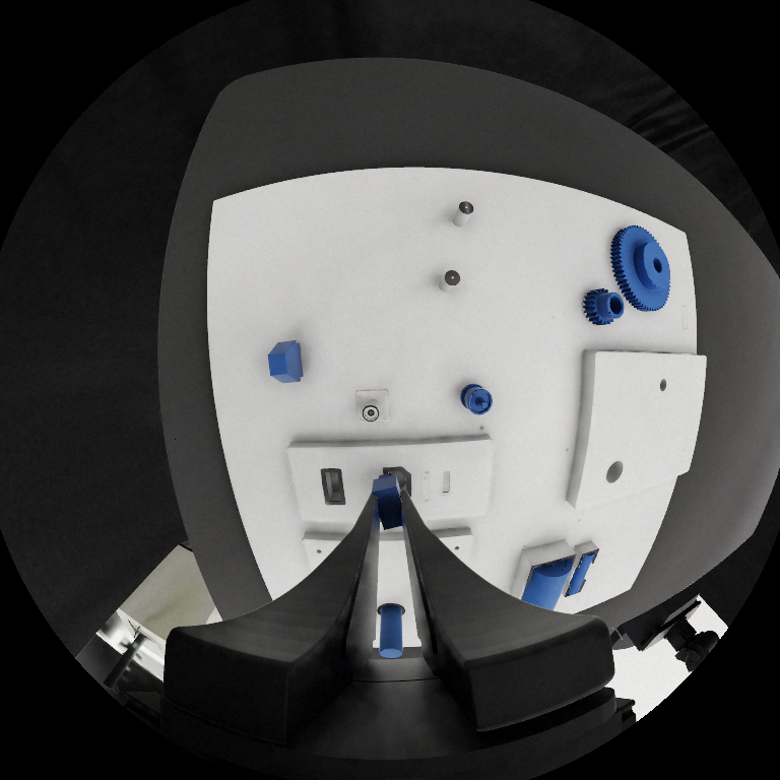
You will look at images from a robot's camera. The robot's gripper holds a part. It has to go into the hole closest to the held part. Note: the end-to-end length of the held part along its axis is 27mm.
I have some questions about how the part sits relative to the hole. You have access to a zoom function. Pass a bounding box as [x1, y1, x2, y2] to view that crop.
[330, 440, 440, 550]
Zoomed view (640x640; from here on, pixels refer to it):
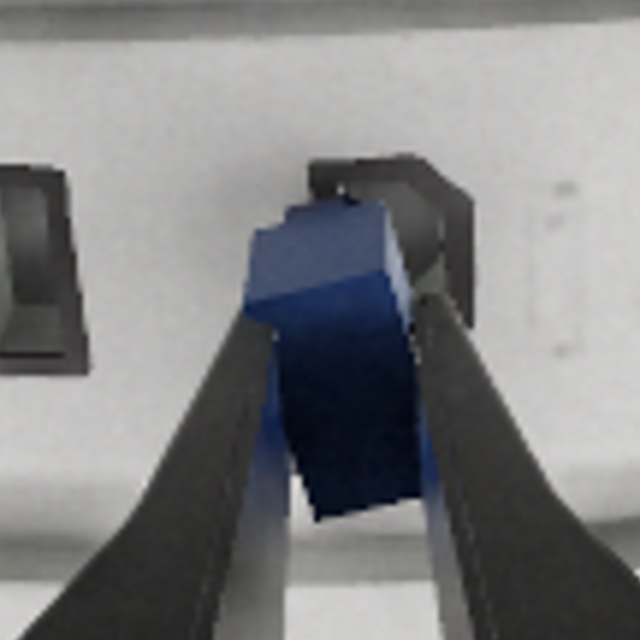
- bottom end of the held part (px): x=348, y=275
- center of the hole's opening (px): x=394, y=267
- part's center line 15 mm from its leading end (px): x=349, y=339
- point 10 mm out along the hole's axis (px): x=395, y=318
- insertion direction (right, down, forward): [0.01, -0.17, 0.99]
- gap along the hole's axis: 2.0 mm
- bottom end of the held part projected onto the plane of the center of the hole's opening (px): x=349, y=266
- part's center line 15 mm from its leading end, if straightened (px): x=347, y=356
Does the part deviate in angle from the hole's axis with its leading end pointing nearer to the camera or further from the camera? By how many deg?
7° further
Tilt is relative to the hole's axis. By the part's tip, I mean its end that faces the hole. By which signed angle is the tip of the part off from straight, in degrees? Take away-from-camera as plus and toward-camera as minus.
+7°
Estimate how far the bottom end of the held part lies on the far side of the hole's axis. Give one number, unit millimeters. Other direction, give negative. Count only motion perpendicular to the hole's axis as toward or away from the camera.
-0.1
